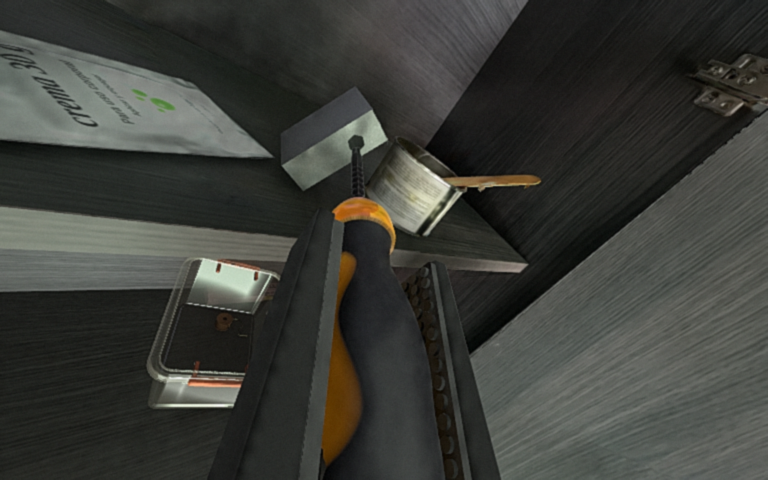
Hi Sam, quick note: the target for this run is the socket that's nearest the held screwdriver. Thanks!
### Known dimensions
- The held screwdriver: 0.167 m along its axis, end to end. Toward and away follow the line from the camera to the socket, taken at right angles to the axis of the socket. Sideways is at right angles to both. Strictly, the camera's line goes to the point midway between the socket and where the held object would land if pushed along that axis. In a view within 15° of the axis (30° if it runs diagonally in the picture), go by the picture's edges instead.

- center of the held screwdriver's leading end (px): (356, 147)
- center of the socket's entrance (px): (356, 143)
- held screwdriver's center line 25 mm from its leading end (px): (357, 169)
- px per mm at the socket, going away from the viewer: 1.7
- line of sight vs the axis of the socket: 25°
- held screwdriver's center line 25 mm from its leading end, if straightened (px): (365, 168)
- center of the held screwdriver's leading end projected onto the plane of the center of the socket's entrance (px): (354, 144)
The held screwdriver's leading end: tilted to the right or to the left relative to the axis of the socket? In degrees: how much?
10° right
